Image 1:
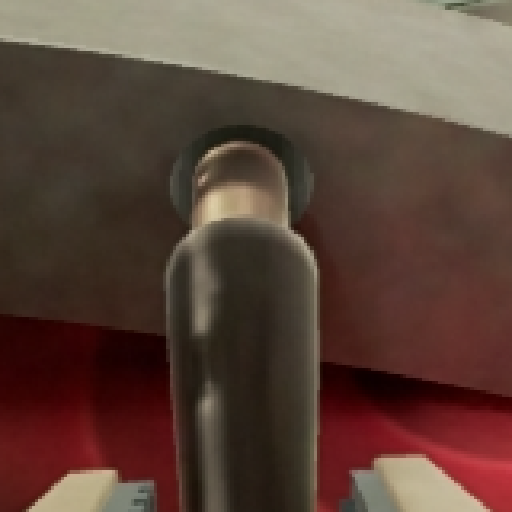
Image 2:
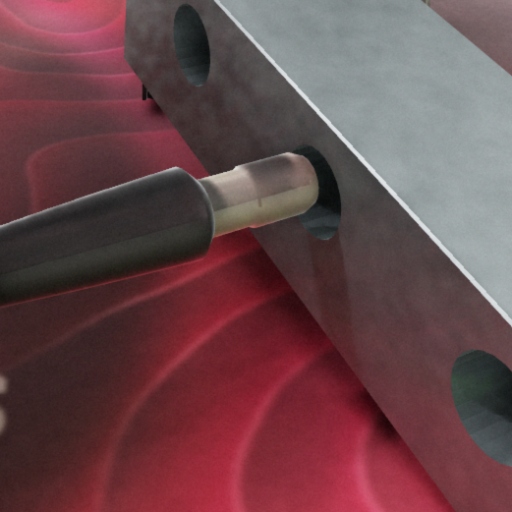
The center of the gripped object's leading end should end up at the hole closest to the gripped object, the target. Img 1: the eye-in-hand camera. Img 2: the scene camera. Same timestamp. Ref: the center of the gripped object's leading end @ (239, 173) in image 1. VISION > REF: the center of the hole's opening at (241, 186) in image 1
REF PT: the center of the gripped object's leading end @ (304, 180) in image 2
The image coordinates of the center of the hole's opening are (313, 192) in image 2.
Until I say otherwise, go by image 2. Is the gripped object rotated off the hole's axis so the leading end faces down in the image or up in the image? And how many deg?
0°
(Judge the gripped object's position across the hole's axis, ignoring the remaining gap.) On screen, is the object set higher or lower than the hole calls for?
higher
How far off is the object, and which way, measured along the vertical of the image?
2.5 mm toward the top
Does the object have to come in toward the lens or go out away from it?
out
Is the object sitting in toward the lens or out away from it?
in
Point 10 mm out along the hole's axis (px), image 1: (241, 227)
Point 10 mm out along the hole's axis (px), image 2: (265, 205)
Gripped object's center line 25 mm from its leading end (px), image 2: (178, 215)
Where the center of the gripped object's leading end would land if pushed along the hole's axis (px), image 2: (313, 177)
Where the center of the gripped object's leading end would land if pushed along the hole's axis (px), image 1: (239, 166)
